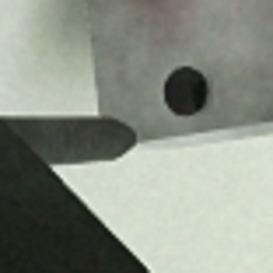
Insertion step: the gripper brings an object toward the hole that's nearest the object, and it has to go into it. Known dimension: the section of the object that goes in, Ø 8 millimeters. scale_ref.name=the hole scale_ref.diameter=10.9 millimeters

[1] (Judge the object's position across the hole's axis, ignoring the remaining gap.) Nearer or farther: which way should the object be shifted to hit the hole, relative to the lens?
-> Farther
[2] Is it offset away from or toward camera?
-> Toward
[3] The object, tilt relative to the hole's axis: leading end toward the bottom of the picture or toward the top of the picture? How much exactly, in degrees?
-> up, 1.7 degrees
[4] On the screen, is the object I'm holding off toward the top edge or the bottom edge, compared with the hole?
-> bottom
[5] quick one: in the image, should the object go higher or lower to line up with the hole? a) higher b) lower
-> a
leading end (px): [127, 138]
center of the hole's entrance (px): [185, 91]
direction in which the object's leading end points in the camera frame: [0.64, 0.08, 0.77]
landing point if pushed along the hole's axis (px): [194, 139]
